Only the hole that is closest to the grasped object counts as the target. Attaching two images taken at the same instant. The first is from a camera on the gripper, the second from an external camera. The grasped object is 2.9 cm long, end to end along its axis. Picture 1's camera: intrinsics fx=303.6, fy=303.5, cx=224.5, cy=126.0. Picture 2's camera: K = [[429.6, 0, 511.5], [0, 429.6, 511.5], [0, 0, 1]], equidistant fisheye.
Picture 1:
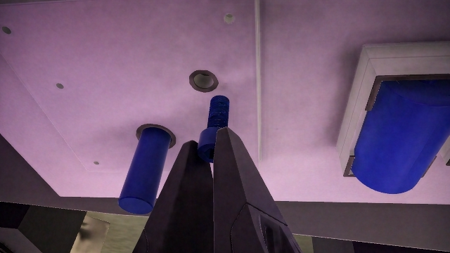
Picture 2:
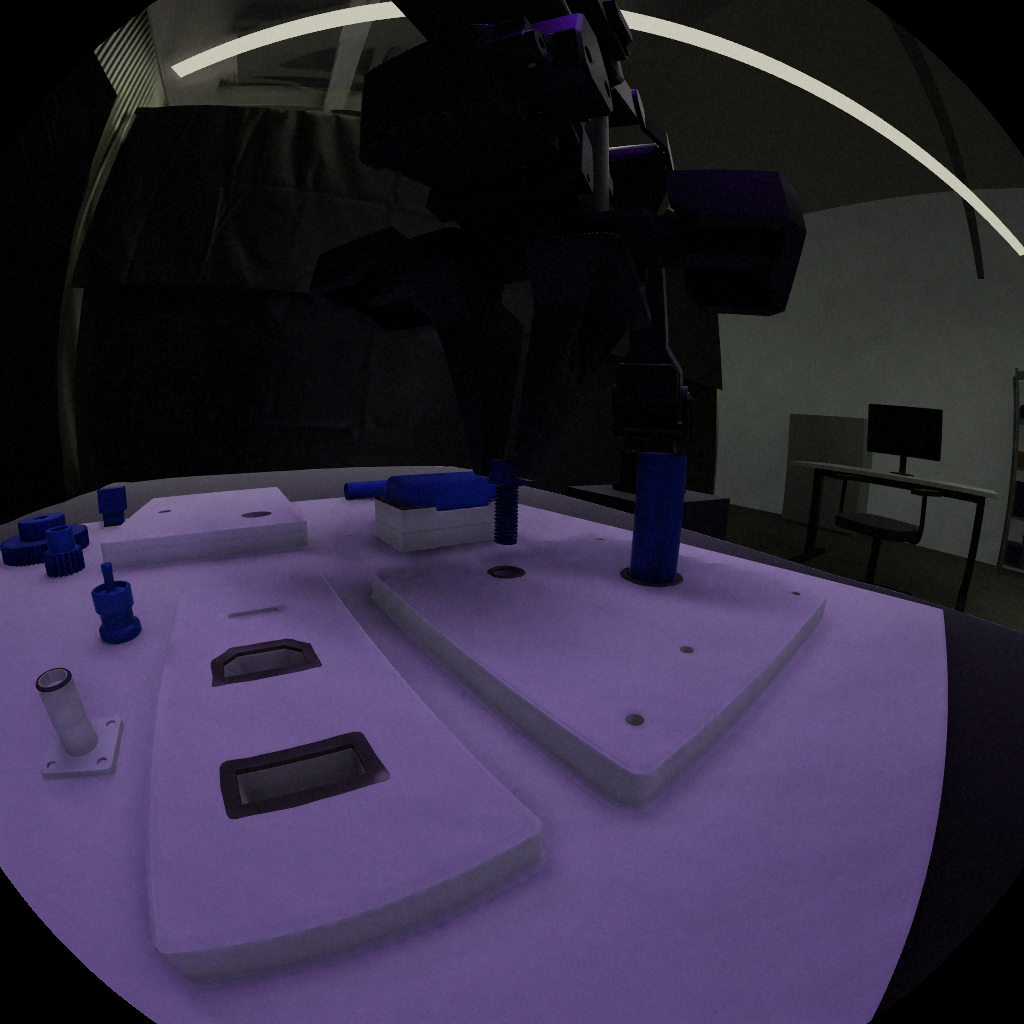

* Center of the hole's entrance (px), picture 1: (203, 81)
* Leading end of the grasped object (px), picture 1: (220, 101)
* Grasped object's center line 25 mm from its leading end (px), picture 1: (214, 147)
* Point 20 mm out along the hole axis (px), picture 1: (197, 113)
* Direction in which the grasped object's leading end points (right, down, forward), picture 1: [0.07, -0.75, 0.66]
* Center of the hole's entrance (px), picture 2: (506, 571)
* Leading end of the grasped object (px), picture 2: (505, 542)
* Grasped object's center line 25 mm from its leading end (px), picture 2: (508, 470)
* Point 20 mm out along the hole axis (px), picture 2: (507, 512)
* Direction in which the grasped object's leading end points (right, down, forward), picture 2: [-0.05, 0.98, 0.17]
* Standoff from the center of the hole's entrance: 7.7 mm
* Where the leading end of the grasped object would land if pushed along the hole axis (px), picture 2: (505, 563)
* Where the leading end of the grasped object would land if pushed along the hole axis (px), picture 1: (221, 89)

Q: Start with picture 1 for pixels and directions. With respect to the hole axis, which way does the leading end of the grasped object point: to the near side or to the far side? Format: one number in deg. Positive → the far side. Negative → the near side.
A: -2

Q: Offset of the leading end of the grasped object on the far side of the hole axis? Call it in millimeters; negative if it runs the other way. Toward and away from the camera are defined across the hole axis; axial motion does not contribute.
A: 2.9

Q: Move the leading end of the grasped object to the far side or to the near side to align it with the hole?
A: Near side

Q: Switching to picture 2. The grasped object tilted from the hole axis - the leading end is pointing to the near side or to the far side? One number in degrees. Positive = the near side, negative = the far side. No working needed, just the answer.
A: 1

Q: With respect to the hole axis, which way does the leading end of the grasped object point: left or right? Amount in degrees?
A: Left, 1 degree

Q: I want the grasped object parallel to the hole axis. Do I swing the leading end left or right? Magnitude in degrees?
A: Right, 1 degree
